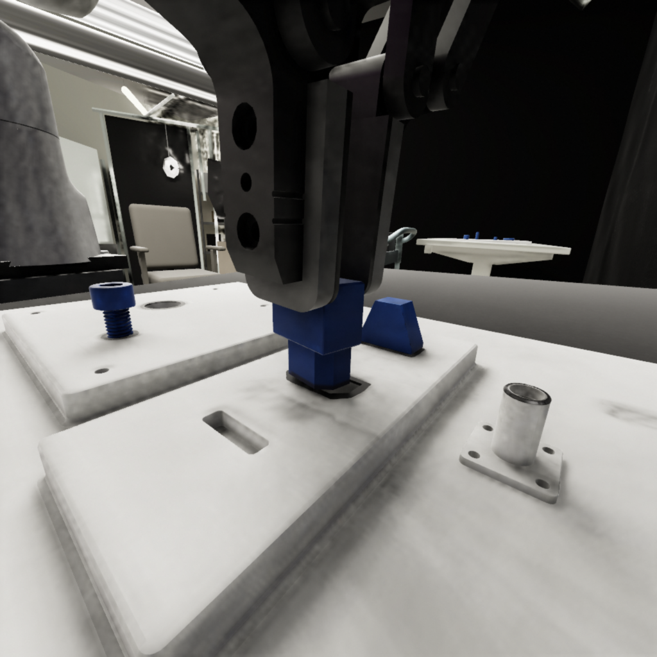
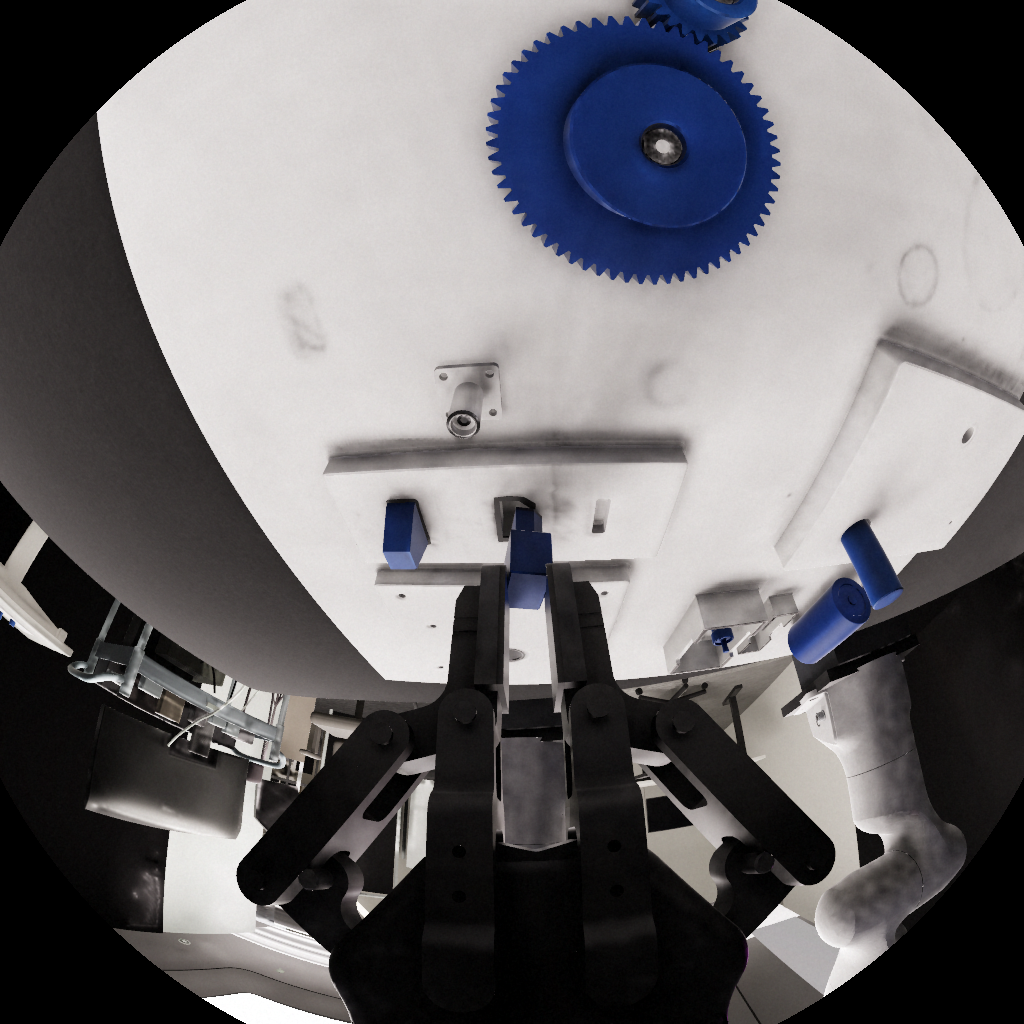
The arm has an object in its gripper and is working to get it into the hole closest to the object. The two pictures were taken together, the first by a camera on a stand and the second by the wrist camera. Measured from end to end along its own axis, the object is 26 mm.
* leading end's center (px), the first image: (314, 376)
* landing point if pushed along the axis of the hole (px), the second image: (525, 521)
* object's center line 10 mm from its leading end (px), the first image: (314, 340)
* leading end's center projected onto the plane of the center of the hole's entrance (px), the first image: (314, 383)
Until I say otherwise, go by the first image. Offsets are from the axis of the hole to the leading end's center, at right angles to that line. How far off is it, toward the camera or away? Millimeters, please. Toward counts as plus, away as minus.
+2.1 mm
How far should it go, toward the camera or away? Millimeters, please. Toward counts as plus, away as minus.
-2.1 mm
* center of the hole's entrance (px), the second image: (515, 520)
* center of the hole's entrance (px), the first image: (324, 379)
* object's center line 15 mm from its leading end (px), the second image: (525, 563)
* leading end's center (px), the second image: (525, 525)
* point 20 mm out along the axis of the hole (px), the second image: (515, 569)
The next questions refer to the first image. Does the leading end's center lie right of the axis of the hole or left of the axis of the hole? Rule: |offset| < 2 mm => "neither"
left
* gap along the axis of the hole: 0.21 cm
